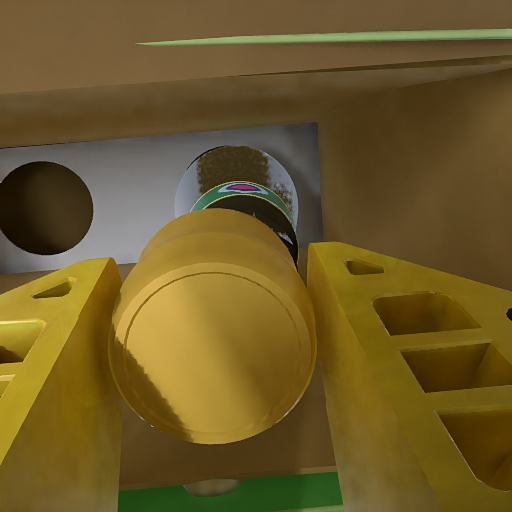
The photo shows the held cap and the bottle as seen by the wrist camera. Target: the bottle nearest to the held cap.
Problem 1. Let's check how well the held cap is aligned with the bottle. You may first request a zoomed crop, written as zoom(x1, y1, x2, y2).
zoom(80, 160, 370, 450)
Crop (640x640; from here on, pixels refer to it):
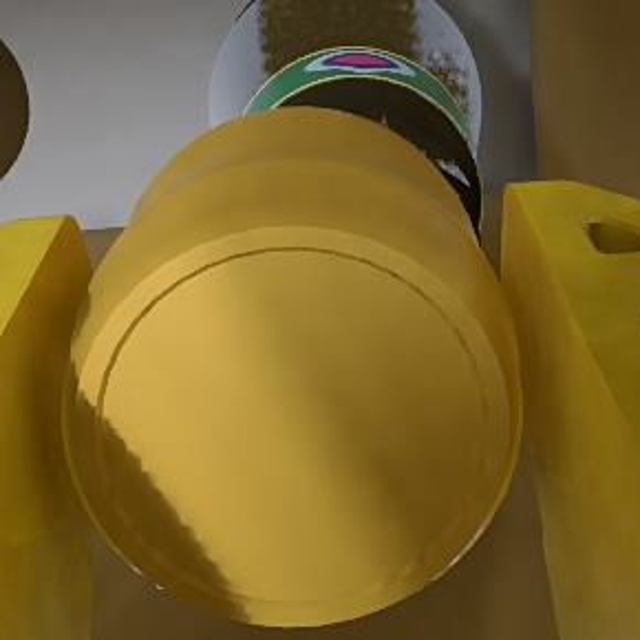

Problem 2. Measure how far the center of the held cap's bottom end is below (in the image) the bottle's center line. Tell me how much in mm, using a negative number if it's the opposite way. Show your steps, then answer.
Leading end at (301, 281), bottle at (364, 256)
Gap along the axis ≈ 20.3 mm
Pushed straight on, it lands at (305, 234)
Its miss has a component of 22.3 px toward the top of the picture
Scale that way ≈ 8.72 px/mm
Offset = 22.3 / 8.72 = 2.6 mm
So: -2.6

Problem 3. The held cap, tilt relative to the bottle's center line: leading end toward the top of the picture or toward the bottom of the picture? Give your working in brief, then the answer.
Leading end at (301, 281)
30 mm back along its center line: (295, 412)
If it were straight, that would be at (291, 389)
The difference has a component of 22.5 px toward the bottom of the picture
At about 13.38 px/mm, that's 22.5 / 13.38 = 1.7 mm
Its tail end leans asin(1.7 / 30) = 3° that way, so its leading end points toward the top of the picture
So: Up
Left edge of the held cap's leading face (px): (121, 283)
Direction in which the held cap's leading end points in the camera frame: [-0.05, -0.25, 0.97]
